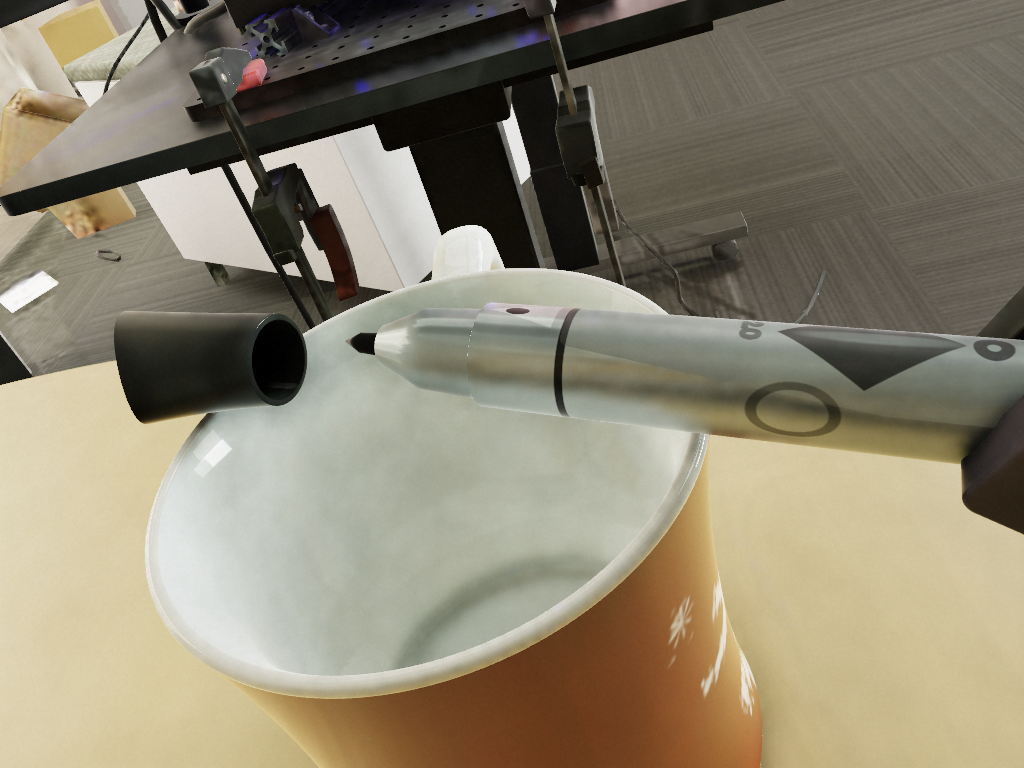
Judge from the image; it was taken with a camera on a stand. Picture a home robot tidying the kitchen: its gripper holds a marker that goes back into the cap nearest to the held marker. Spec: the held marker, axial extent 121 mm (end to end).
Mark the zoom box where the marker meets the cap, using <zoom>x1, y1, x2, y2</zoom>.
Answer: <zoom>130, 80, 580, 530</zoom>
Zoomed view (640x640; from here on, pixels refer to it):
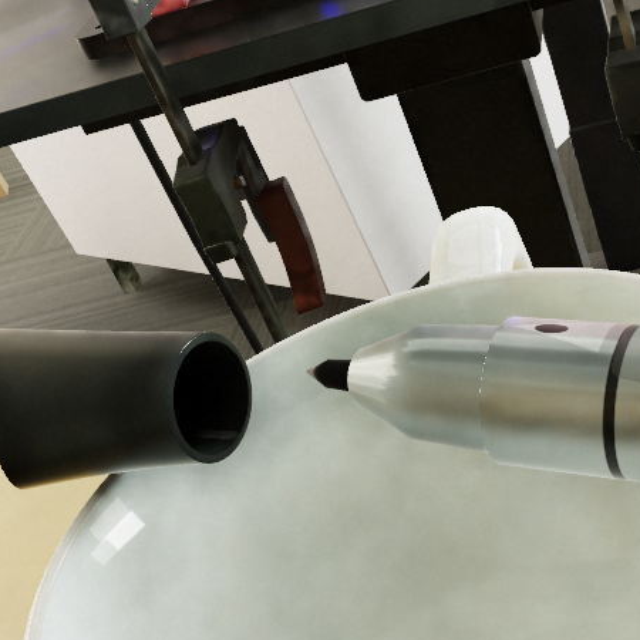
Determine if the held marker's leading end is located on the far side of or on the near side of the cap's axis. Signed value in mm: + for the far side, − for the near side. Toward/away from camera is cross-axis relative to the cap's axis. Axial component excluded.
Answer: -9
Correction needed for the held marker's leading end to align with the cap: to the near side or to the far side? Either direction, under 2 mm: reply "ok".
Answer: Far side
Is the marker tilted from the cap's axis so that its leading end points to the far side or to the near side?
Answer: Near side
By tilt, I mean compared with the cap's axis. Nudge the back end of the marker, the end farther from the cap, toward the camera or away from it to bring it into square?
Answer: Toward the camera
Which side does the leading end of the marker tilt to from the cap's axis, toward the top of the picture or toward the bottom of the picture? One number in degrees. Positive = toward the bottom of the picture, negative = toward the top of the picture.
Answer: -4.1
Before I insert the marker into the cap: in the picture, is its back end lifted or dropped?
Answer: Dropped
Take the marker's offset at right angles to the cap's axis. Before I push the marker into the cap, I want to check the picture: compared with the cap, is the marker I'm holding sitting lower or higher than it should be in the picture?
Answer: higher
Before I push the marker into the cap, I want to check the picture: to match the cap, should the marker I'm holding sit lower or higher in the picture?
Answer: lower
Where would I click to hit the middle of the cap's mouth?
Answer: [212, 397]
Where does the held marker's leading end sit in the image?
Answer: [305, 371]
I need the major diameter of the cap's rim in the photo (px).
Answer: 114 px
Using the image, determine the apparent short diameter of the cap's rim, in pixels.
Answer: 75 px
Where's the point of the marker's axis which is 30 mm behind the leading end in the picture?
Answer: [565, 396]
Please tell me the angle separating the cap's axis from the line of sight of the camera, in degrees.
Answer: 50.1 degrees
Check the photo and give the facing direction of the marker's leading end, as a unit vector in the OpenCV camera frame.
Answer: [-0.93, -0.10, 0.35]
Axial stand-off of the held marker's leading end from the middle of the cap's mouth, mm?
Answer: 20 mm
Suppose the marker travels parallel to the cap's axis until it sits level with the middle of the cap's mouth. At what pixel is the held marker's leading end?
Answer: [160, 369]
